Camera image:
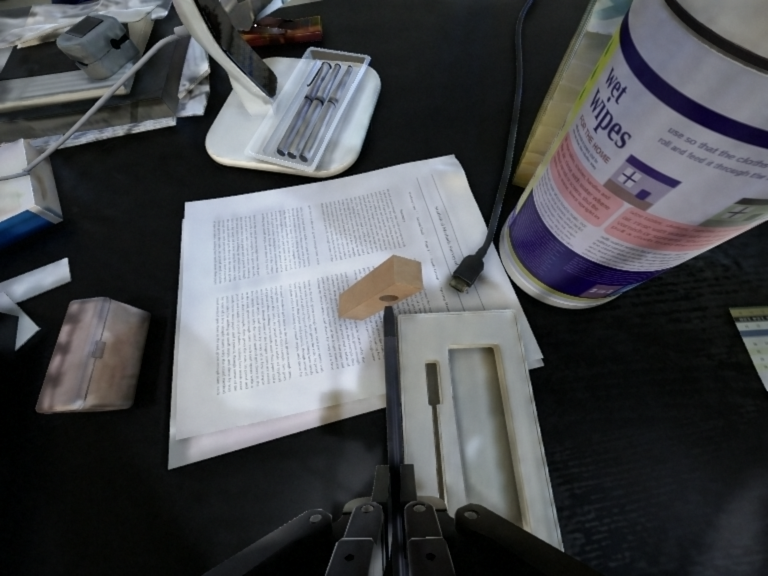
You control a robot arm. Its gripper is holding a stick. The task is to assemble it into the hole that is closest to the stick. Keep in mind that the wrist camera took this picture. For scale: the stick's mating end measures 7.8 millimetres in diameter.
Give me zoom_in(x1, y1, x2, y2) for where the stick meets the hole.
zoom_in(330, 260, 430, 360)
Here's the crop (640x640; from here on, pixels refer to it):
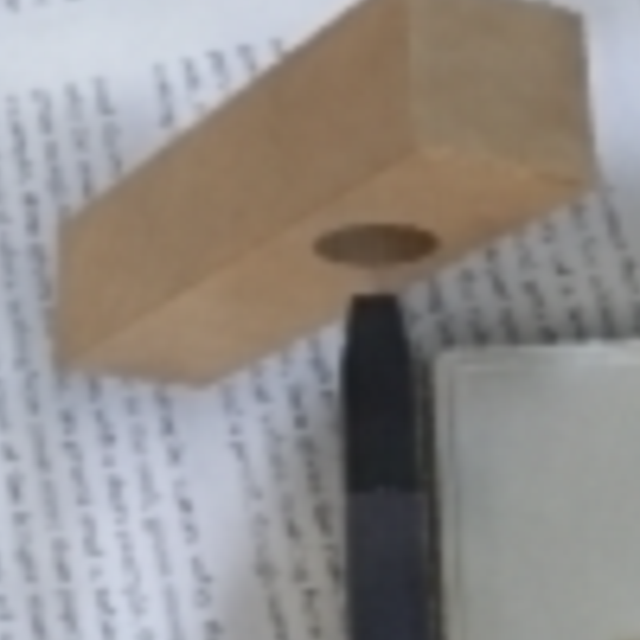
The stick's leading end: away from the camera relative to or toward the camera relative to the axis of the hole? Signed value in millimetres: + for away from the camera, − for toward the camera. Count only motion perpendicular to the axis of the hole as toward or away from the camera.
-2.0
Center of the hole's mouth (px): [375, 246]
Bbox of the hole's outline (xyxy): [312, 224, 439, 266]
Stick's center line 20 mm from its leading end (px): [382, 483]
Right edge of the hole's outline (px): [439, 243]
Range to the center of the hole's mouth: 19.6 cm
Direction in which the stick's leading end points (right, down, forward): [-0.04, -0.93, 0.37]
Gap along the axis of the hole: 5.5 mm
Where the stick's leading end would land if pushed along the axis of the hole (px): [371, 239]
